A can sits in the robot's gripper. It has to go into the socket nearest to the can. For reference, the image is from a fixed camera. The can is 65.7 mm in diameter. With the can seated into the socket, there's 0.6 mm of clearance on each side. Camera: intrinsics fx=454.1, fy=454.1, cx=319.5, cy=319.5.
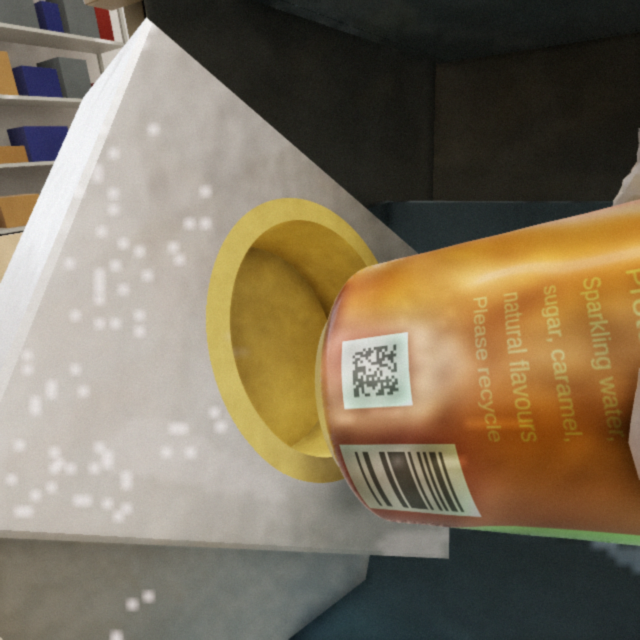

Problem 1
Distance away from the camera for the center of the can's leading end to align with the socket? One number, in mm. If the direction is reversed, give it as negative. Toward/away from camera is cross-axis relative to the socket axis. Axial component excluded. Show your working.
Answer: Leading end at [363, 389], socket at [326, 334]
Gap along the axis ≈ 6.8 mm
Pushed straight in, it lands at [344, 391]
Its miss has a component of 9.2 px away from the camera
Scale that way ≈ 2.26 px/mm
Offset = 9.2 / 2.26 = 4.1 mm
Answer: -4.1

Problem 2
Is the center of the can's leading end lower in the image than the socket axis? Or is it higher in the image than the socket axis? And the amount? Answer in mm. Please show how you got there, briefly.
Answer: Leading end at [363, 389], socket at [326, 334]
Gap along the axis ≈ 6.8 mm
Pushed straight in, it lands at [344, 391]
Its miss has a component of 59.1 px down in the image
Scale that way ≈ 3.52 px/mm
Offset = 59.1 / 3.52 = 16.8 mm
Answer: Lower, 16.8 mm

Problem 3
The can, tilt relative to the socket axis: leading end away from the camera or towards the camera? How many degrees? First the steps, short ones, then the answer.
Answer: If it were straight, the can would be seen about 53° from end-on
It's seen about 61° from end-on
Its tail end leans 61 - 53 = 8° away from the camera, so its leading end points towards the camera
Answer: Towards, 8 degrees

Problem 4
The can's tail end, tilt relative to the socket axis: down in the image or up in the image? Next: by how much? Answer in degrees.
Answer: Down, 1 degree
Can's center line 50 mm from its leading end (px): [565, 373]
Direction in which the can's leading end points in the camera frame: [-0.83, 0.15, 0.54]
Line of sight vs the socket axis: 49 degrees
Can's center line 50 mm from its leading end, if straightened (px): [557, 371]
